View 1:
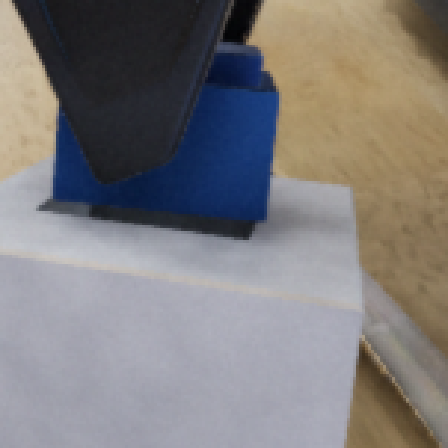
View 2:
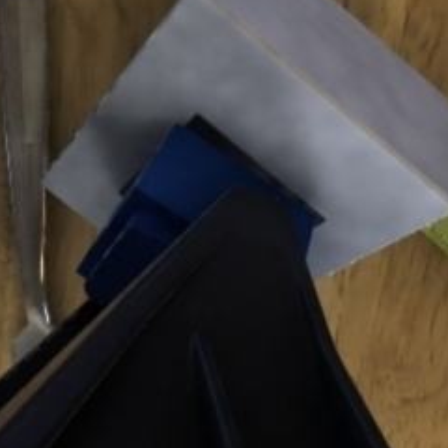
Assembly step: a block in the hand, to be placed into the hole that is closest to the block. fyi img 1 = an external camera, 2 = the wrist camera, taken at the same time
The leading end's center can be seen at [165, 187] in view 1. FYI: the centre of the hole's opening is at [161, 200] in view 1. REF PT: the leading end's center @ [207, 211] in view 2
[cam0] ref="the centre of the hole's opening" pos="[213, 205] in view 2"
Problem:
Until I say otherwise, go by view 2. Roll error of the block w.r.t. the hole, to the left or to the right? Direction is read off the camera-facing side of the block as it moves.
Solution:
left

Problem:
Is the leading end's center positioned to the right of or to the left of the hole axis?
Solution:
left

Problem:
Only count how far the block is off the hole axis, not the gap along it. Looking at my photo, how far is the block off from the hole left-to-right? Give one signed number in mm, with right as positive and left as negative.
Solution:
-1 mm
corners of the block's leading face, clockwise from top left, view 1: [86, 158], [258, 176], [266, 222], [51, 200]
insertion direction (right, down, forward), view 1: [-0.09, 0.98, 0.18]
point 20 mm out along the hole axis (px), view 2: [179, 277]
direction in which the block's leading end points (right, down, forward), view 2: [0.37, -0.56, 0.74]
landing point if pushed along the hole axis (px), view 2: [210, 204]
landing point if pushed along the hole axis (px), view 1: [164, 200]

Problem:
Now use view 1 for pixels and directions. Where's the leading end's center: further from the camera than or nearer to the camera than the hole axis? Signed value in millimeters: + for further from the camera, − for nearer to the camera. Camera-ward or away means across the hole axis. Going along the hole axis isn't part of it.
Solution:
0

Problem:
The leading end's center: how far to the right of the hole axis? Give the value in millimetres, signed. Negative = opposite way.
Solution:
1
